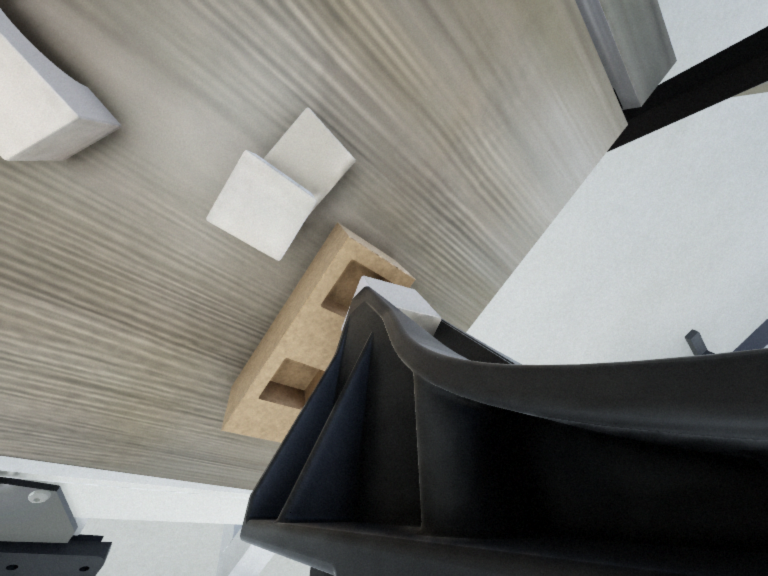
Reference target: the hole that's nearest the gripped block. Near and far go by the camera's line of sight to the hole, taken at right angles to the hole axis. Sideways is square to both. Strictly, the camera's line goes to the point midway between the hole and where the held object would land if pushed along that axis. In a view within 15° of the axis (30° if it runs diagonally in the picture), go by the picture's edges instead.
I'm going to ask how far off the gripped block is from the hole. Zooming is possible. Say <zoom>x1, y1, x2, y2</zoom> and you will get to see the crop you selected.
<zoom>280, 190, 470, 380</zoom>
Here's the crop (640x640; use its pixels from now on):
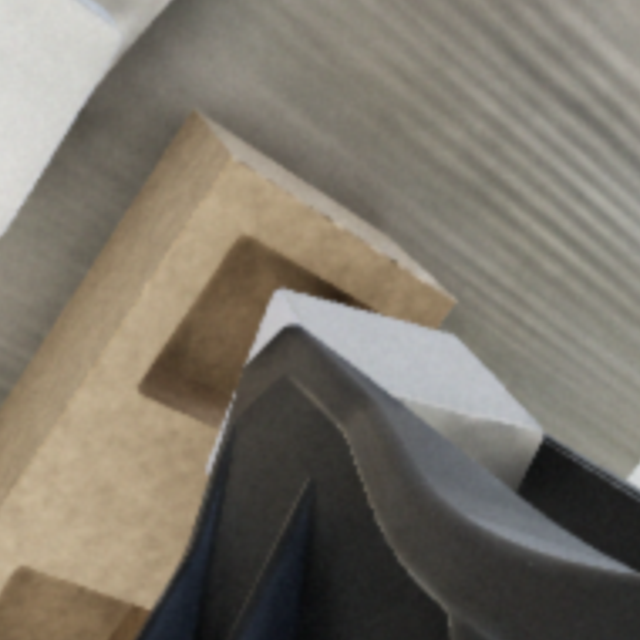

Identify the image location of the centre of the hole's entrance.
(266,354)

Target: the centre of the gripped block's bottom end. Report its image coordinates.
(333,402)

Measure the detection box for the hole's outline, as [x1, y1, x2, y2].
[134, 229, 391, 464]

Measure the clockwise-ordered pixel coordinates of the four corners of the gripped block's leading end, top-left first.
(275,283), (459,336), (382,505), (203,470)

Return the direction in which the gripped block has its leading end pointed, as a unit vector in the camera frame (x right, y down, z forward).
[-0.28, -0.39, 0.87]

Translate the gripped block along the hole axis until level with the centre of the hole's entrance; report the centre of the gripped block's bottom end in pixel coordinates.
(301,351)

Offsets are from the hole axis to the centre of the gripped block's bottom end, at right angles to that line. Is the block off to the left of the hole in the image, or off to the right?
It's off to the right.

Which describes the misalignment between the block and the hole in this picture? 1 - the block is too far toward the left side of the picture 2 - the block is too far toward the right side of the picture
2

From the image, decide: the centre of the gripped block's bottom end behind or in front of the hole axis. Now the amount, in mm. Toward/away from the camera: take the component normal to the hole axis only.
3 mm behind

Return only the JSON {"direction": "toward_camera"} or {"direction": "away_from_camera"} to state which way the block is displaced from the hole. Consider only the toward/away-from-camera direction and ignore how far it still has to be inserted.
{"direction": "away_from_camera"}

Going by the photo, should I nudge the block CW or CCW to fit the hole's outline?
Nudge it 14° CW.

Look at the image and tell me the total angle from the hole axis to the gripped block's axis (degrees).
1
